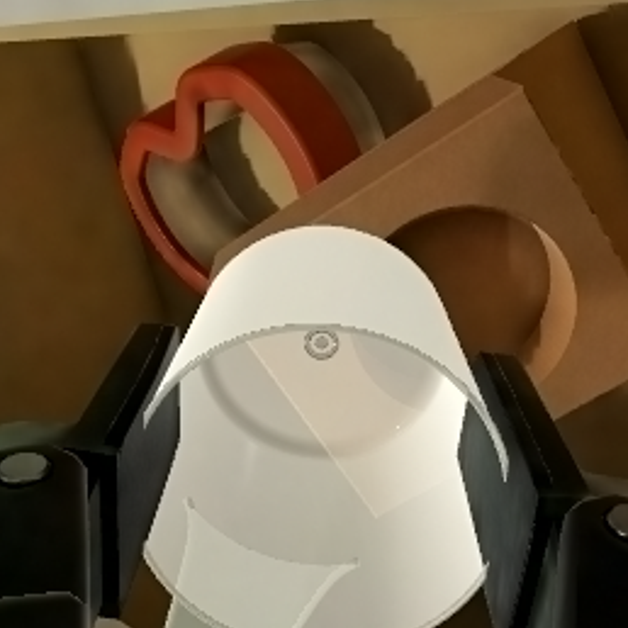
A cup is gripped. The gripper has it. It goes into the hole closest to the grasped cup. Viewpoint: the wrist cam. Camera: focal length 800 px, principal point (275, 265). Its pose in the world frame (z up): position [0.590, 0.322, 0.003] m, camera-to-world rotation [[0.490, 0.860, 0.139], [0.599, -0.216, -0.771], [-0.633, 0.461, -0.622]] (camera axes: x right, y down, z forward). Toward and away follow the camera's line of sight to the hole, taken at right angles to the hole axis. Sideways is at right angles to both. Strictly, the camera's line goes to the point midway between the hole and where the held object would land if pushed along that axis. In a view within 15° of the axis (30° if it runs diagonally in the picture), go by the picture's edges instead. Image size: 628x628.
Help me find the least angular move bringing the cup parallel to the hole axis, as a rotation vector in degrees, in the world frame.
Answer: [-3, 1, -1]

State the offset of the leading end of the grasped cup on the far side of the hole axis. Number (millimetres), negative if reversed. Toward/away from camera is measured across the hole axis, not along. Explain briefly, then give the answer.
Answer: Leading end at (321, 342), hole at (462, 315)
Gap along the axis ≈ 23.9 mm
Pushed straight in, it lands at (316, 295)
Its miss has a component of 65.1 px towards the camera
Scale that way ≈ 4.47 px/mm
Offset = 65.1 / 4.47 = 14.6 mm
Final answer: -14.6

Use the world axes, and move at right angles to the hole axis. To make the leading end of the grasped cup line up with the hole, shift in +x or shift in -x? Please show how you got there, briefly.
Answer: Move right ≈ 27.1 mm, along [0.16, 0.72, -0.67]
Move away from the camera ≈ 14.6 mm, along [0.98, -0.21, 0.01]
x: 27.1 × 0.16 + 14.6 × 0.98 = 18.6 mm
Final answer: +x

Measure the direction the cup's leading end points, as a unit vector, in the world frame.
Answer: [-0.10, -0.62, -0.78]

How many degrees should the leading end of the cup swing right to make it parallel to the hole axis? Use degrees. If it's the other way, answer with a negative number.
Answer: -3

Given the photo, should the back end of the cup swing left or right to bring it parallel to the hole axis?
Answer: right

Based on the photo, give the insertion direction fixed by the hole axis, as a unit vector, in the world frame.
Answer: [-0.13, -0.66, -0.74]

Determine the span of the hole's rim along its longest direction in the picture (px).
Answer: 230

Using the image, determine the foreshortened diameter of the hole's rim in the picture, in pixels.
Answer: 207

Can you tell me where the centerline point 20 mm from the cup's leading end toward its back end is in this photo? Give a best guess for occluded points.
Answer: (319, 393)

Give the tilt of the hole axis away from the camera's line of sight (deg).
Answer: 25

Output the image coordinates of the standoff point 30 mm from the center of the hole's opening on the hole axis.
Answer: (498, 379)

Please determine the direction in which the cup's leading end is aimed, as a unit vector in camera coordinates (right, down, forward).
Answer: [0.07, -0.31, 0.95]

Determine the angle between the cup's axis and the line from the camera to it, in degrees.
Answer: 24

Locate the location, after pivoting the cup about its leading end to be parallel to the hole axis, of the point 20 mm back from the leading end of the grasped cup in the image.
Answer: (327, 393)

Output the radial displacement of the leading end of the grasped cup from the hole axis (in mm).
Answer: 30.8
